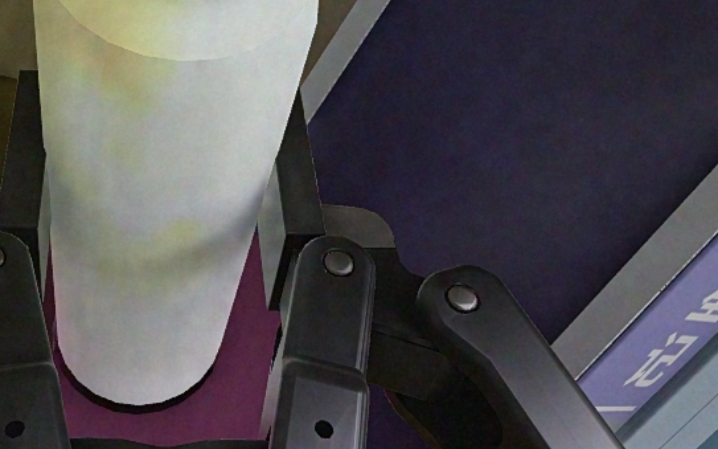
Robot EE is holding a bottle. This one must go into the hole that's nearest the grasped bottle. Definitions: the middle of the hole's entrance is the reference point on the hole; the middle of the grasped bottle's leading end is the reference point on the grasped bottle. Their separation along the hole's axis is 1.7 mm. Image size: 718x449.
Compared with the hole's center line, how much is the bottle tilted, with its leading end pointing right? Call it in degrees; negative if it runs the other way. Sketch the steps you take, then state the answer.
Leading end at [140, 323]
50 mm back along its center line: [152, 230]
If it were straight, that would be at [156, 233]
The difference has a component of 4.2 px left
At about 4.82 px/mm, that's 4.2 / 4.82 = 0.9 mm
Its tail end leans asin(0.9 / 50) = 1° that way, so its leading end points right
So: 1

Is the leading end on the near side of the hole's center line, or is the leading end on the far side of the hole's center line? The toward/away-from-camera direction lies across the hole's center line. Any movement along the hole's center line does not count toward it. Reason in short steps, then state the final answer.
Leading end at [140, 323], hole at [138, 329]
Gap along the axis ≈ 1.7 mm
Pushed straight in, it lands at [140, 326]
Its miss has a component of 3.1 px to the far side
Scale that way ≈ 3.8 px/mm
Offset = 3.1 / 3.8 = 0.8 mm
So: far side

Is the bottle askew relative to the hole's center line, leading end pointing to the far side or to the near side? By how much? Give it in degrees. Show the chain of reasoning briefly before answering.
Leading end at [140, 323]
50 mm back along its center line: [152, 230]
If it were straight, that would be at [156, 233]
The difference has a component of 2.7 px to the far side
At about 4.33 px/mm, that's 2.7 / 4.33 = 0.6 mm
Its tail end leans asin(0.6 / 50) = 1° that way, so its leading end points to the near side
So: 1 deg to the near side
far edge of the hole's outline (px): [152, 252]
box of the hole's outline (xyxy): [52, 252, 223, 414]
